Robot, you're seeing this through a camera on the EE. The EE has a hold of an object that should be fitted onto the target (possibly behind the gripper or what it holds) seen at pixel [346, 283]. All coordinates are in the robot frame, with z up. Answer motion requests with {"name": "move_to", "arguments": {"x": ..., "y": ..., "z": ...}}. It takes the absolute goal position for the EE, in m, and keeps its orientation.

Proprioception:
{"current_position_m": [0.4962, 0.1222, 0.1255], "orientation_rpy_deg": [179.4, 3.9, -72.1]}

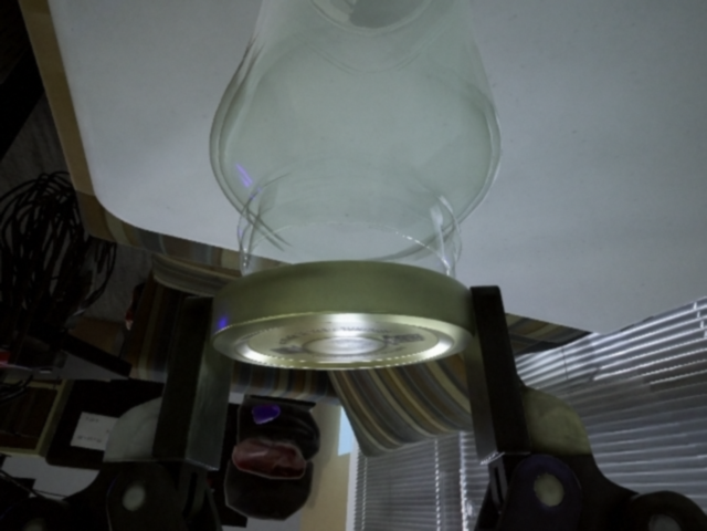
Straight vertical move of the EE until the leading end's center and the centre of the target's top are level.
{"name": "move_to", "arguments": {"x": 0.4962, "y": 0.1222, "z": 0.1193}}
